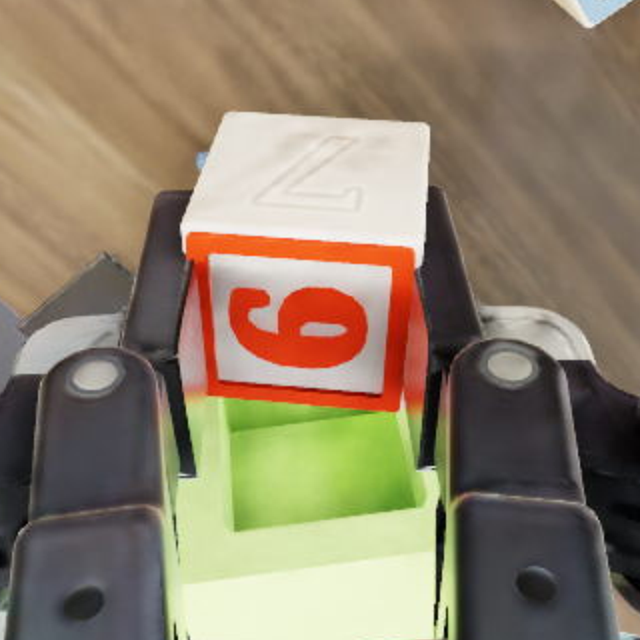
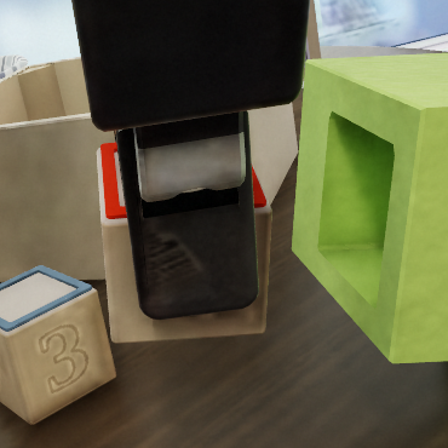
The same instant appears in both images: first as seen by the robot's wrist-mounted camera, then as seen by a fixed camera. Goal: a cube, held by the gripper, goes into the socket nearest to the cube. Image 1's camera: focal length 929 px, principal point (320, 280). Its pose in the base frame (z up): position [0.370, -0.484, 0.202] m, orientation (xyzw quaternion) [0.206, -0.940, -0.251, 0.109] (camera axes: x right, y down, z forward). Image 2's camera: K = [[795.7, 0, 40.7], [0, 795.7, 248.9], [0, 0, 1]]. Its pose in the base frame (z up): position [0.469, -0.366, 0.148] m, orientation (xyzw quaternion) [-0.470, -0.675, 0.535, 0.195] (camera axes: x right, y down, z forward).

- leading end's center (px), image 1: (311, 337)
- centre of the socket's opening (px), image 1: (316, 437)
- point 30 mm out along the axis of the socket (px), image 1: (302, 307)
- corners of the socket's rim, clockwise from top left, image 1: (217, 377), (394, 354), (430, 506), (224, 534)
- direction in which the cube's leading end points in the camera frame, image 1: [0.00, 0.78, 0.63]
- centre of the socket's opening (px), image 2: (351, 204)
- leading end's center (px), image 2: (254, 230)
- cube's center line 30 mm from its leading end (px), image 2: (104, 242)
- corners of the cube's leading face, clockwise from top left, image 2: (242, 128), (274, 204), (266, 336), (238, 249)
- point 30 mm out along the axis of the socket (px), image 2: (199, 211)
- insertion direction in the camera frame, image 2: [1.00, -0.05, 0.01]
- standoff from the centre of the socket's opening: 0.0187 m
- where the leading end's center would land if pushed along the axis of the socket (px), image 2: (347, 225)
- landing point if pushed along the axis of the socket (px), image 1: (319, 413)
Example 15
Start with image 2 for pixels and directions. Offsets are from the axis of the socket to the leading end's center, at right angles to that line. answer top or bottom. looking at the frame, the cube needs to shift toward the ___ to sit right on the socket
top
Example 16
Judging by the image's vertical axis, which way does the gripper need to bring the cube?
Up
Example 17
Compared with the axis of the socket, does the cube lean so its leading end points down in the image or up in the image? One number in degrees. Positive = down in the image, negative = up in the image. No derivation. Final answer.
-2
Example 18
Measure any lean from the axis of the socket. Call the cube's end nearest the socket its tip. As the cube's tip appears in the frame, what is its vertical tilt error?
Tip tilted up
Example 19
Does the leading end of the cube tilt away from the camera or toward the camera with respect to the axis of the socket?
toward
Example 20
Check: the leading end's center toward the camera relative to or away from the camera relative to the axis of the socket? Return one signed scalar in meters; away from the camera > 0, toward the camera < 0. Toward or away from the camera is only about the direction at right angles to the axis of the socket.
0.0026
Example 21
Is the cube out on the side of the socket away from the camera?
Yes
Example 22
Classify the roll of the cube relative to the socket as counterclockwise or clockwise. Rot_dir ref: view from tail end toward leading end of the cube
clockwise
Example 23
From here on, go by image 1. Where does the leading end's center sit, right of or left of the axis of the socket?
right
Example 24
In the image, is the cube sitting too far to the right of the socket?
Yes
